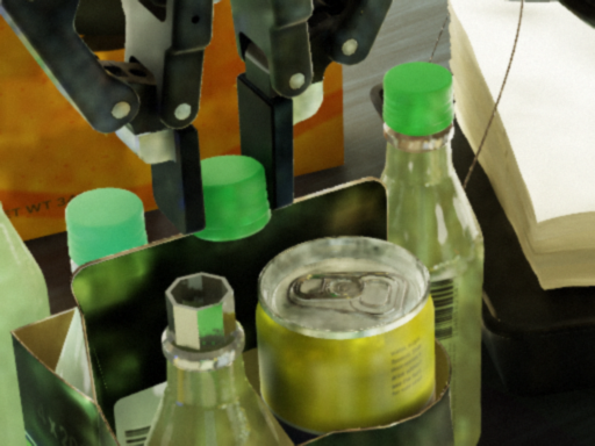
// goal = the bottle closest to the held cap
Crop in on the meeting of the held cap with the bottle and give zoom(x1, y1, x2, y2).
zoom(120, 110, 380, 370)
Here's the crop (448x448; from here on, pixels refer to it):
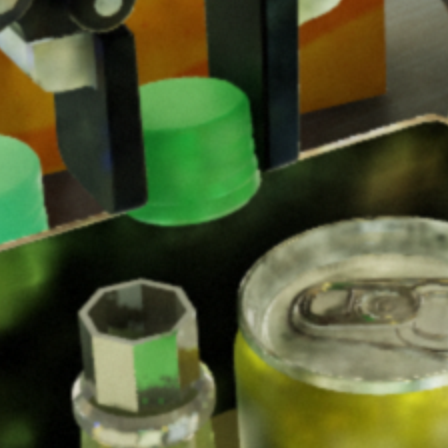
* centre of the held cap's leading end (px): x=188, y=197

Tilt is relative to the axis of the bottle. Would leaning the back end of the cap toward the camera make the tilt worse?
No
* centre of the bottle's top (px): x=136, y=311
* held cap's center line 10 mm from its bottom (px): x=181, y=145
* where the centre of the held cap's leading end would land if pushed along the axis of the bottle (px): x=194, y=285

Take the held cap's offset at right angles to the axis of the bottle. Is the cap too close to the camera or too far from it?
Too far

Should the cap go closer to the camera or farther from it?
Closer
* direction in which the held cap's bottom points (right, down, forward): [0.11, 0.91, 0.41]
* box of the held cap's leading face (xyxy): [116, 167, 260, 229]
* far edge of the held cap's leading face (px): x=185, y=168

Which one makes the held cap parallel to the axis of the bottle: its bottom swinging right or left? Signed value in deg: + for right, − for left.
-3

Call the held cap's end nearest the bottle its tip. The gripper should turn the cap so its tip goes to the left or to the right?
So the tip goes to the left.

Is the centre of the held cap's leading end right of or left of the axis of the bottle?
right

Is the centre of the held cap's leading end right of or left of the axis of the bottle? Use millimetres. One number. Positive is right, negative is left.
11
